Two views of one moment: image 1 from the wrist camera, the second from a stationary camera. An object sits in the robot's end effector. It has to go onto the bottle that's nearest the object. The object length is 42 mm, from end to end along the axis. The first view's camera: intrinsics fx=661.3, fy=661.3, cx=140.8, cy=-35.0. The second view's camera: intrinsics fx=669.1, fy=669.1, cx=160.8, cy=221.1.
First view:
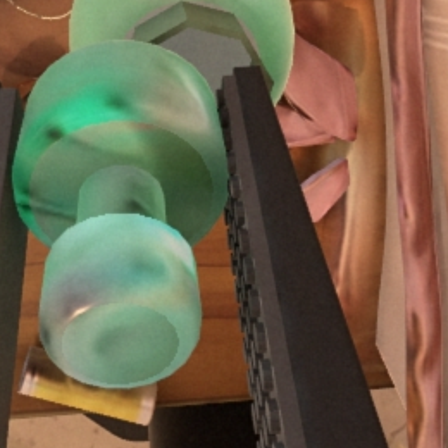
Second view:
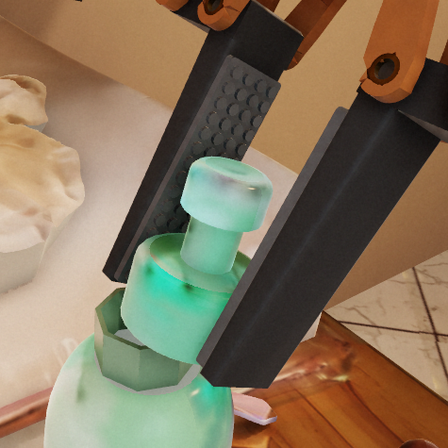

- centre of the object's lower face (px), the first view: (121, 122)
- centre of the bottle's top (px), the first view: (197, 93)
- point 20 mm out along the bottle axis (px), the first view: (210, 142)
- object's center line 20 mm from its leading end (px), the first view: (121, 206)
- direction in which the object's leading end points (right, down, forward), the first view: [-0.02, -0.40, 0.92]
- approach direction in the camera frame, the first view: [-0.02, -0.18, 0.98]
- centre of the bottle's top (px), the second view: (147, 314)
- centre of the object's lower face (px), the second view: (185, 324)
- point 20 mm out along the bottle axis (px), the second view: (151, 252)
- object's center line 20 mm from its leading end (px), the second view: (207, 254)
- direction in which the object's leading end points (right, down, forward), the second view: [-0.25, 0.89, 0.39]
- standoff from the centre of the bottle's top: 5.9 mm
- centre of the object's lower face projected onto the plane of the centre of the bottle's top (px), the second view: (183, 342)
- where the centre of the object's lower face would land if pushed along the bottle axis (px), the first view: (122, 108)
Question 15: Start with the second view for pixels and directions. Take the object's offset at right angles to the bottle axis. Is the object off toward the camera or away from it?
toward
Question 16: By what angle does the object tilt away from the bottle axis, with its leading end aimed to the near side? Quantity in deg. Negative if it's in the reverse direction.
+7.6
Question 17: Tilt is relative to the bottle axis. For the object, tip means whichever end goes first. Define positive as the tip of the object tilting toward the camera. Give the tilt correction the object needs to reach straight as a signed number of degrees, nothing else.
-7.6
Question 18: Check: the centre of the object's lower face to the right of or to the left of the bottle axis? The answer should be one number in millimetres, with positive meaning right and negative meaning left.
+10.1
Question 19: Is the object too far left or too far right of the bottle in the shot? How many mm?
Right, 10.1 mm
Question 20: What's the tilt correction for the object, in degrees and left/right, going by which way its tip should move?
10.3° right
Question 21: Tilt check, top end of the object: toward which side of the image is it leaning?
Right
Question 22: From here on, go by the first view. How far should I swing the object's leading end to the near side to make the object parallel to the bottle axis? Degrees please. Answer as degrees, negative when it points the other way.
-12.8
